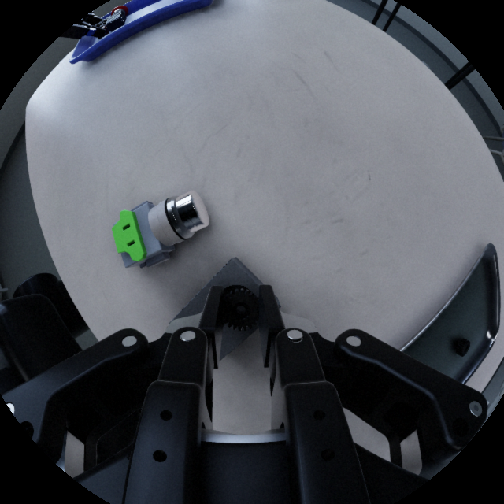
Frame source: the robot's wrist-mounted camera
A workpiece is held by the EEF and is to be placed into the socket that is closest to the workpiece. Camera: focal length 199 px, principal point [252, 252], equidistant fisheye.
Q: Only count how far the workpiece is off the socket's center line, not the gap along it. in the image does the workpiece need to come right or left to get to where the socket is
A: left
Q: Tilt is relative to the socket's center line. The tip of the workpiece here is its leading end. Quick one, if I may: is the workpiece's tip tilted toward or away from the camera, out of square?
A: Away
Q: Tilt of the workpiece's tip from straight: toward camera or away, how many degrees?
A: Away, 8°
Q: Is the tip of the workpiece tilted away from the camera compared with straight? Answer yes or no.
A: yes
